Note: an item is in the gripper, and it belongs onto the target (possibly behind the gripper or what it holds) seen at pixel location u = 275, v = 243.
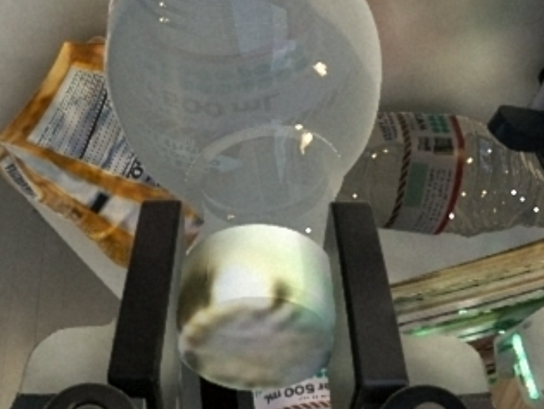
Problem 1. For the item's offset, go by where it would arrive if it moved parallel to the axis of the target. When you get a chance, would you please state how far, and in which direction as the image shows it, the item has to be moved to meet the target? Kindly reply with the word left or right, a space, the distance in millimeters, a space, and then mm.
right 4 mm
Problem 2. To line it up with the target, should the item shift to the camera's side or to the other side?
the camera's side
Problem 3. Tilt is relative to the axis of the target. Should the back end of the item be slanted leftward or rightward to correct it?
It should be slanted rightward.
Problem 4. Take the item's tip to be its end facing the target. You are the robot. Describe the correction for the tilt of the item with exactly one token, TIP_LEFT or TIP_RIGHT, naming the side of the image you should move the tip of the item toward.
TIP_LEFT
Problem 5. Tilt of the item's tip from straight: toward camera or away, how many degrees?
Away, 14°
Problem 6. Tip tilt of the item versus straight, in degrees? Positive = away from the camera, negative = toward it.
+14°
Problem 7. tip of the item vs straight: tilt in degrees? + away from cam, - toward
+14°
